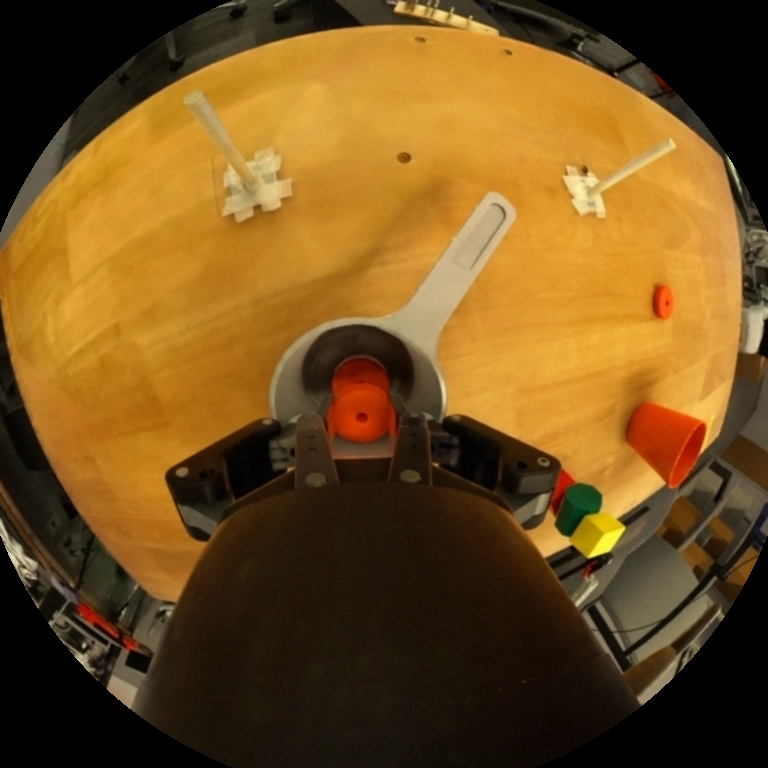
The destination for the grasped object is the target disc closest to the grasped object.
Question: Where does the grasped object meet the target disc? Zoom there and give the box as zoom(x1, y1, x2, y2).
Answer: zoom(270, 320, 440, 490)
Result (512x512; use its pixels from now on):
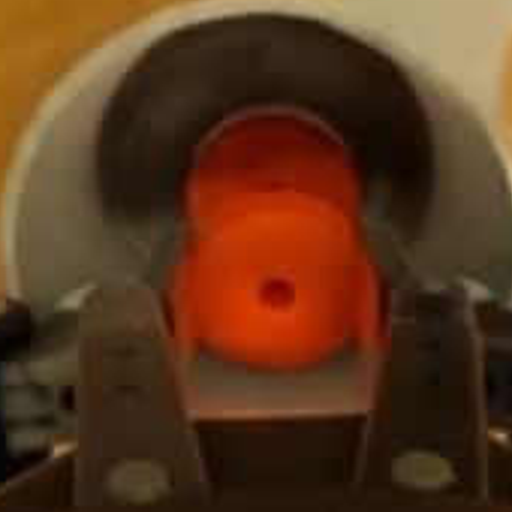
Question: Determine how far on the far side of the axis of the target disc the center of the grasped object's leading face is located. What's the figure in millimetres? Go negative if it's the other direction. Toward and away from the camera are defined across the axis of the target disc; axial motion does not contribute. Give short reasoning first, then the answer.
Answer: Leading end at (274, 269), target disc at (273, 200)
Gap along the axis ≈ 7.6 mm
Pushed straight on, it lands at (274, 255)
Its miss has a component of 54.3 px to the far side
Scale that way ≈ 4.44 px/mm
Offset = 54.3 / 4.44 = 12.2 mm
Final answer: 12.2
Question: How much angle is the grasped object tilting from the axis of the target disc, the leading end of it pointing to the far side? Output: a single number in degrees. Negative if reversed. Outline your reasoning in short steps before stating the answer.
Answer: If it were straight, the grasped object would be seen about 24° from end-on
It's seen about 30° from end-on
Its tail end leans 30 - 24 = 6° to the far side, so its leading end points to the near side
Final answer: -6
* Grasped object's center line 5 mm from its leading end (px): (275, 282)
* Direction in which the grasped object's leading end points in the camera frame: [-0.09, -0.43, 0.90]
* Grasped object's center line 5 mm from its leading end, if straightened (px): (275, 279)
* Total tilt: 7°
